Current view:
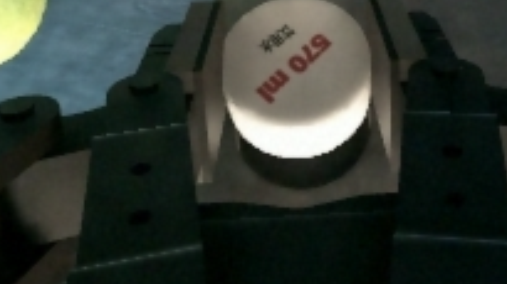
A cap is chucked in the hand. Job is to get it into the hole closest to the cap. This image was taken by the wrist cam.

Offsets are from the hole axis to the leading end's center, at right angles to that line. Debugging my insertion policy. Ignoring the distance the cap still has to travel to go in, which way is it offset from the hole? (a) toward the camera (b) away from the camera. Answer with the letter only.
a

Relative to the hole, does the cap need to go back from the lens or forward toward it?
Back from the lens, 6.0 mm.
